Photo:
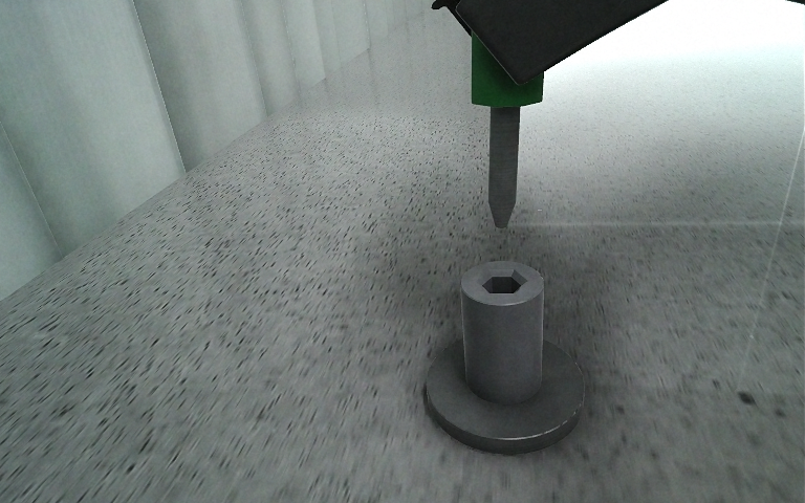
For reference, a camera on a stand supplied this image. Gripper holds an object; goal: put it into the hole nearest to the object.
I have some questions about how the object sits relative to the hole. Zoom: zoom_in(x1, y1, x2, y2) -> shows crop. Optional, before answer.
zoom_in(380, 100, 640, 360)
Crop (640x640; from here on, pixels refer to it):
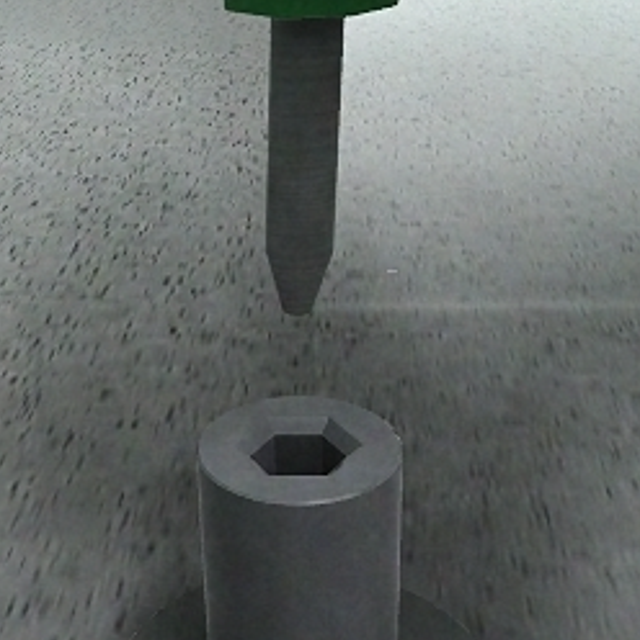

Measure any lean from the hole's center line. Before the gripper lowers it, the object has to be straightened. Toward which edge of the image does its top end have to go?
Left

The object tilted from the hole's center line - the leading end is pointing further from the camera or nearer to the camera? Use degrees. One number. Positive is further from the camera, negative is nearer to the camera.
-4

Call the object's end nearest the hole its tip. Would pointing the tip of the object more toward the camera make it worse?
Yes

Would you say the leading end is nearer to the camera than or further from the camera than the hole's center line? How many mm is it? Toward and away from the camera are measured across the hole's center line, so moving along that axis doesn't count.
3.7 mm further
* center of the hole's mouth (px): [297, 445]
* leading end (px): [297, 311]
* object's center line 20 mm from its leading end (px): [303, 126]
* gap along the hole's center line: 14.4 mm
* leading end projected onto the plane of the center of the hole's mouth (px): [299, 427]
